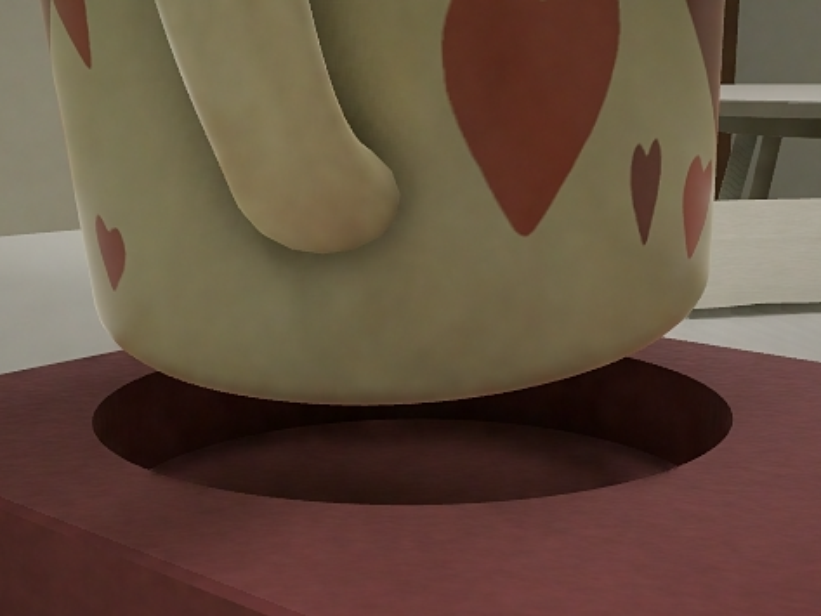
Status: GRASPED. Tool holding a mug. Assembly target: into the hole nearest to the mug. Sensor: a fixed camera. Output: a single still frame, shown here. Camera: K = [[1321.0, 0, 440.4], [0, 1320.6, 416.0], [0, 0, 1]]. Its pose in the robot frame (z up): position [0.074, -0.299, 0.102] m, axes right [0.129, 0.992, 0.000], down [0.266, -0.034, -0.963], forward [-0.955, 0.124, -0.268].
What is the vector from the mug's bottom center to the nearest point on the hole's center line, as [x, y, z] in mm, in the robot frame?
[9.0, 0.2, 0.0]
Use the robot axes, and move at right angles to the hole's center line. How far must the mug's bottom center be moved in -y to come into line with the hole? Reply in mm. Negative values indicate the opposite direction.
-0.2
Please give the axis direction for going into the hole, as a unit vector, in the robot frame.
[0.00, 0.00, -1.00]
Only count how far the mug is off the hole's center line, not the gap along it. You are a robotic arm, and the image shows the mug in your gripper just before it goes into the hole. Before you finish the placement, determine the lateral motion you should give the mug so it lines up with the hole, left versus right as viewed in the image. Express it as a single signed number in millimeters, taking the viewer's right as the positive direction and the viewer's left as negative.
+1.2 mm
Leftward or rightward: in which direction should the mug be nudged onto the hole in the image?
Rightward
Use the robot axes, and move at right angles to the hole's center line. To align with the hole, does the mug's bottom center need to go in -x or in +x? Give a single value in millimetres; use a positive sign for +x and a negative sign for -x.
9.0
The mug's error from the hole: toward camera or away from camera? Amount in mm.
Away from camera, 8.9 mm.
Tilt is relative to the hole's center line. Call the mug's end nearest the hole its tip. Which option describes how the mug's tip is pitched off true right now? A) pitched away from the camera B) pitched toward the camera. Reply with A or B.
A
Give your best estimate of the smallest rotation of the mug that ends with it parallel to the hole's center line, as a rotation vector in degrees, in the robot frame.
[-4, -9, 0]
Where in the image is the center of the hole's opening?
(413, 401)
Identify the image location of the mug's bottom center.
(404, 289)
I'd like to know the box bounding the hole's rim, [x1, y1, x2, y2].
[92, 336, 733, 505]
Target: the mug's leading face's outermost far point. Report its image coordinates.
(402, 206)
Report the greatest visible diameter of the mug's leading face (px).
595 px
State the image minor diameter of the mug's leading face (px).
205 px
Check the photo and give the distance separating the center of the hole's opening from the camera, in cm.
17.2 cm
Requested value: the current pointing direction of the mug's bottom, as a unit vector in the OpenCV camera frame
[0.05, 0.90, 0.43]
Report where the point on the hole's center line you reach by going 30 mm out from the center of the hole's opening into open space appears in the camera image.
(412, 167)
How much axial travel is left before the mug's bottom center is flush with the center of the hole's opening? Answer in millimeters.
13.2 mm
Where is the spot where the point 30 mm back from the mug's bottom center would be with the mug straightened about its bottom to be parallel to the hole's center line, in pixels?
(402, 56)
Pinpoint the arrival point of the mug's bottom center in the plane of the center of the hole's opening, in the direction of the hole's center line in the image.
(405, 384)
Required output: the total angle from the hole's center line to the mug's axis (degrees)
10°
